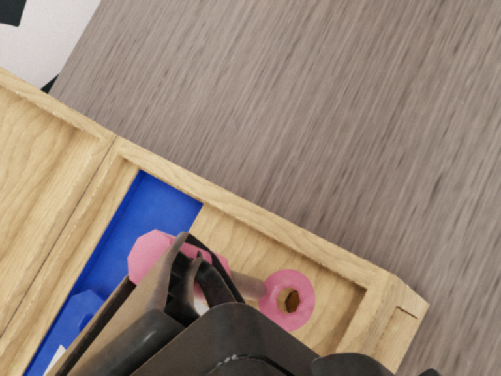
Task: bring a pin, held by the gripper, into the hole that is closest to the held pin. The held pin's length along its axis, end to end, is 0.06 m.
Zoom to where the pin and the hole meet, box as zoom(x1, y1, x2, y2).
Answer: zoom(200, 246, 330, 376)
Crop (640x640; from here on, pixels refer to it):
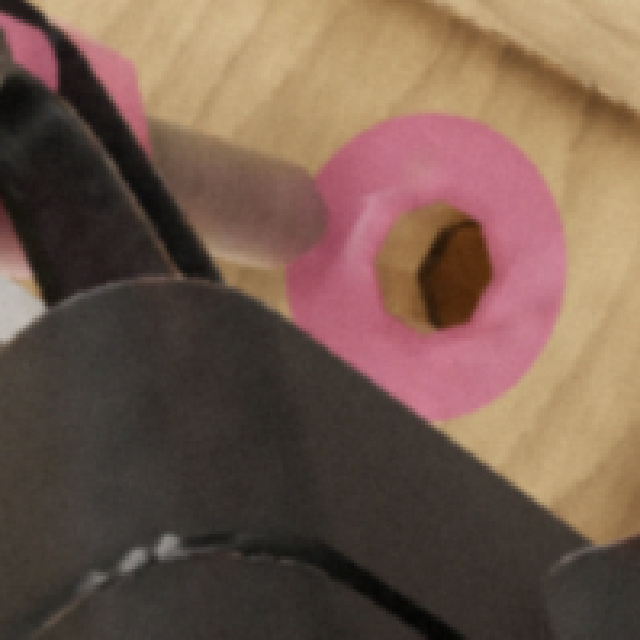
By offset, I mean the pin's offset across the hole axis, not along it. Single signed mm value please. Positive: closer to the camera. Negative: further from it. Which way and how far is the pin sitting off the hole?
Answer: -9.8
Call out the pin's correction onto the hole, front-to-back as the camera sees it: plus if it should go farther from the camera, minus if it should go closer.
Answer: -9.8 mm
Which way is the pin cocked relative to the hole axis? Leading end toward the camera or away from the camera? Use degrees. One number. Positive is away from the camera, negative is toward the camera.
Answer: -4
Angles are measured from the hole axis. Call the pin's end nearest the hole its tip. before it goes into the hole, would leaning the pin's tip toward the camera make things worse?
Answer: yes
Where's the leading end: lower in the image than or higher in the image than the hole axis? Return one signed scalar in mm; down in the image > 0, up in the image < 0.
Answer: -0.3
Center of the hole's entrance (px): (422, 264)
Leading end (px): (300, 220)
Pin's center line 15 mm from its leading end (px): (192, 189)
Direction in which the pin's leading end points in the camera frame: [0.51, 0.31, 0.80]
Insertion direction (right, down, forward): [0.45, 0.32, 0.83]
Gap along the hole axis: 1.4 mm
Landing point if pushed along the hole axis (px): (308, 222)
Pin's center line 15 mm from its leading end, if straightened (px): (205, 189)
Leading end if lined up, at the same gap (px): (414, 261)
